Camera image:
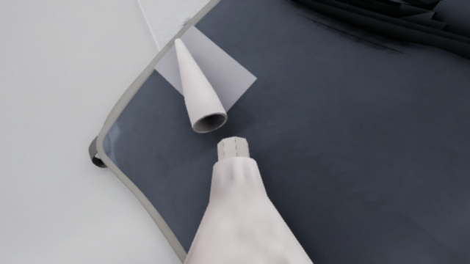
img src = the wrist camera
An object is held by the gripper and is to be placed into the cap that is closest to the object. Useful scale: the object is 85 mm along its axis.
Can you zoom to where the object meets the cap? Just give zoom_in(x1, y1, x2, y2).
zoom_in(150, 54, 360, 264)
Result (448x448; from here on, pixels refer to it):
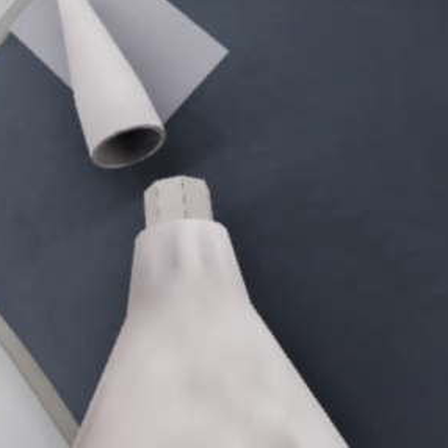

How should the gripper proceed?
Swing the object's rear end 16 degrees right and 7 degrees away from the camera, pivoting on its leading end. Move the object 5 mm left and 4 mm away from the camera. Then push it straight in.

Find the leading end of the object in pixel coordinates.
[176, 191]

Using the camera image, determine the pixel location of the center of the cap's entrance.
[129, 147]

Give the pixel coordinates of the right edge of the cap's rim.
[160, 134]

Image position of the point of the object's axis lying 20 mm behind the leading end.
[188, 302]

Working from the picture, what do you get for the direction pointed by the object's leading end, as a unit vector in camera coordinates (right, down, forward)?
[-0.10, -0.87, 0.49]

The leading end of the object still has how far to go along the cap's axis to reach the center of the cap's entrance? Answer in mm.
14 mm

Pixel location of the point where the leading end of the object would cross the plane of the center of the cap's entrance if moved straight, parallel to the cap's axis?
[150, 129]

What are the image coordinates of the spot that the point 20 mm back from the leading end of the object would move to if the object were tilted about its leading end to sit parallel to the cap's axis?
[221, 296]
